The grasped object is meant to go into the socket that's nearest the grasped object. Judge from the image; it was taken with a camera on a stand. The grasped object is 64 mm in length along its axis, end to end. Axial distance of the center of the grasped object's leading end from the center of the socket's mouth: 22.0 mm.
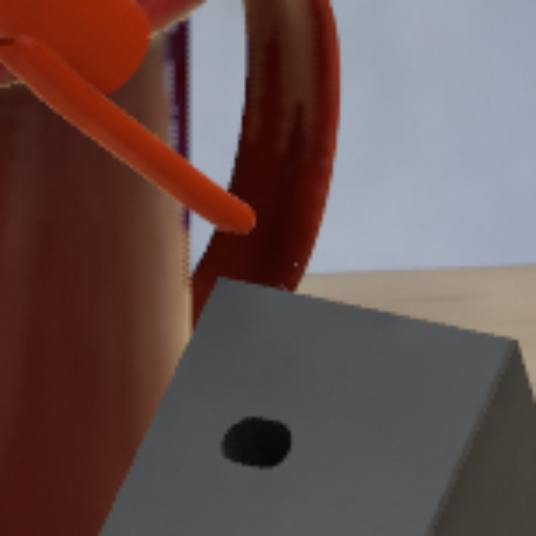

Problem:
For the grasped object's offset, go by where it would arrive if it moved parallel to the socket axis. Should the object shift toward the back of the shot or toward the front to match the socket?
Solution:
Toward the front

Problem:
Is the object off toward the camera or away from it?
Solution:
away

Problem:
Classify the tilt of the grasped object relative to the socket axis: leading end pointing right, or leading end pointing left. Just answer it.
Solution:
right

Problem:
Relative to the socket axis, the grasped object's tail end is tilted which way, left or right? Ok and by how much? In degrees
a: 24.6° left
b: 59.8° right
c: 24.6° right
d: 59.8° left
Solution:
a

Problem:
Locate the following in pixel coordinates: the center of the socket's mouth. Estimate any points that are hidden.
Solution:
[257, 442]

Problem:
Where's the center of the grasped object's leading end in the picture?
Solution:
[245, 226]

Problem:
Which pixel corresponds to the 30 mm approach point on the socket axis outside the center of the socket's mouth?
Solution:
[190, 239]

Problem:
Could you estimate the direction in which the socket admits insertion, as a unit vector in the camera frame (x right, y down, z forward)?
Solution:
[0.14, 0.56, 0.82]

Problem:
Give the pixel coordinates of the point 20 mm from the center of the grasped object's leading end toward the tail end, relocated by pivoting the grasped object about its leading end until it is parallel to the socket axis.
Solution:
[199, 85]

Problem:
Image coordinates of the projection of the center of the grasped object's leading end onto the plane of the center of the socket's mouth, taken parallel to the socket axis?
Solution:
[292, 374]

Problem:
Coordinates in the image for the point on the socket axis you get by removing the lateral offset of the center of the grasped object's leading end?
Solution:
[208, 294]
